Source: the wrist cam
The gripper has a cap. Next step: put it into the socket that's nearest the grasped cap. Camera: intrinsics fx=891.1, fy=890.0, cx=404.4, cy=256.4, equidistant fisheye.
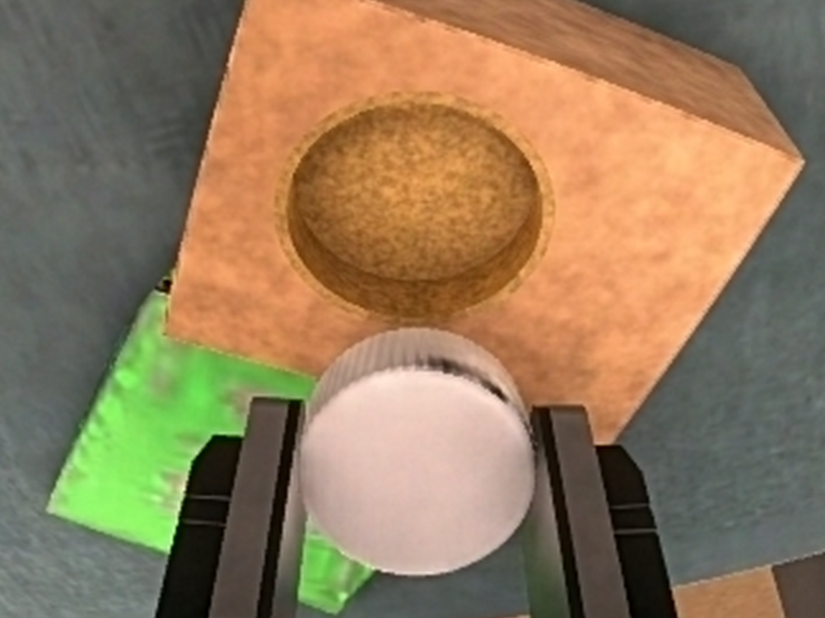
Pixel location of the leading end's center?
(415, 426)
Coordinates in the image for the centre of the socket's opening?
(414, 218)
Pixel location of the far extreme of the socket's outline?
(414, 317)
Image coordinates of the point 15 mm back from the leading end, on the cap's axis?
(417, 477)
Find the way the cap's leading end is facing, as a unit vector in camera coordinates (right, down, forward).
[0.00, -0.26, 0.96]
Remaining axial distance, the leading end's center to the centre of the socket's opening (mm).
19 mm
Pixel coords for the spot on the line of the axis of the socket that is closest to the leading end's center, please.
(413, 302)
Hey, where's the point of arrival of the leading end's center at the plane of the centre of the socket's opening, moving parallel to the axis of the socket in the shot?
(416, 339)
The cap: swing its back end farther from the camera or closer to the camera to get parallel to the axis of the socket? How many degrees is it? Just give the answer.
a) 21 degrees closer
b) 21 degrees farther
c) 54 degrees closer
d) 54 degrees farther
b
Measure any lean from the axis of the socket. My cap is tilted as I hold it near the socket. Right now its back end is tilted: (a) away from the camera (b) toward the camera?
b
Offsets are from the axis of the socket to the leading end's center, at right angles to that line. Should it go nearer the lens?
Yes
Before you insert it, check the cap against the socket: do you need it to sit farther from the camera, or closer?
Closer
